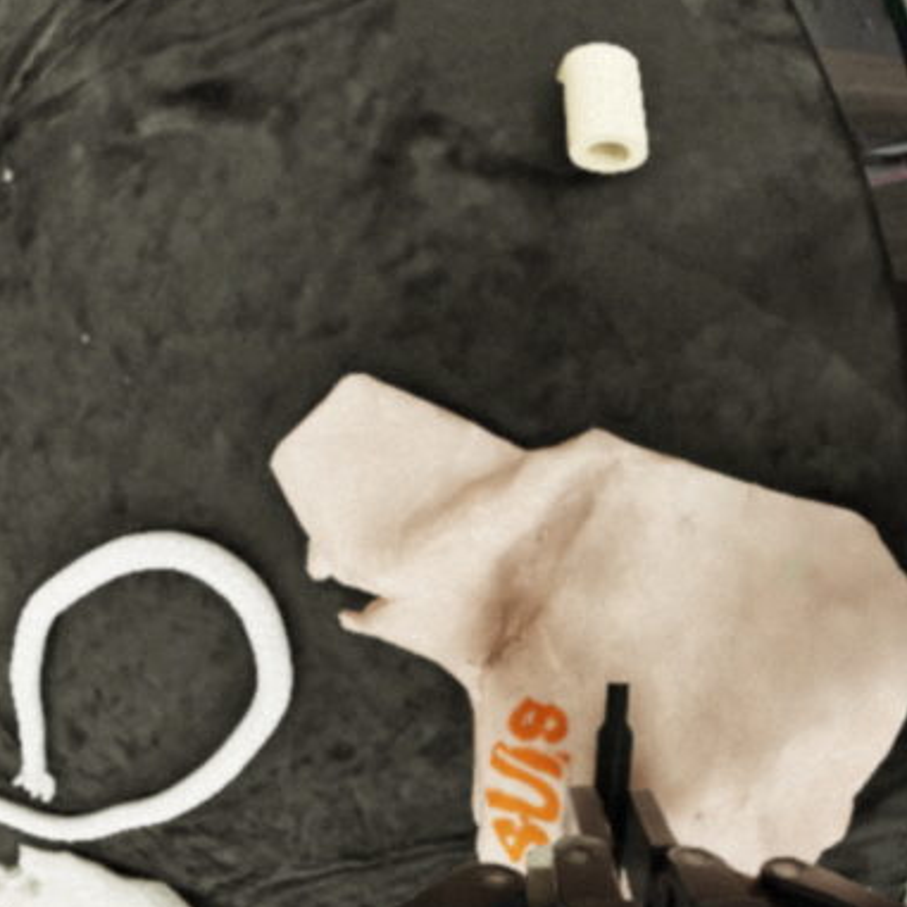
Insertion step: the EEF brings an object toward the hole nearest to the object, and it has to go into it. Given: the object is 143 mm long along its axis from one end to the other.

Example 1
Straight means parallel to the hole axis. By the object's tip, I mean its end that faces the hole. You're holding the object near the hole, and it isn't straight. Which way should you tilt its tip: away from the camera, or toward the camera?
toward
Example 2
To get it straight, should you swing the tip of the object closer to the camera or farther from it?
closer
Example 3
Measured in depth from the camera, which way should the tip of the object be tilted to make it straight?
Toward the camera
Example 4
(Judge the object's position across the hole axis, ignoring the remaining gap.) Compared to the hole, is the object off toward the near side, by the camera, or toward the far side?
Toward the far side, 6 mm.
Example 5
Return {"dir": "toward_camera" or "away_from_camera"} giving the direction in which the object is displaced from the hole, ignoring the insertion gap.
{"dir": "away_from_camera"}
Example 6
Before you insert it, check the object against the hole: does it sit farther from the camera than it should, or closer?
Farther
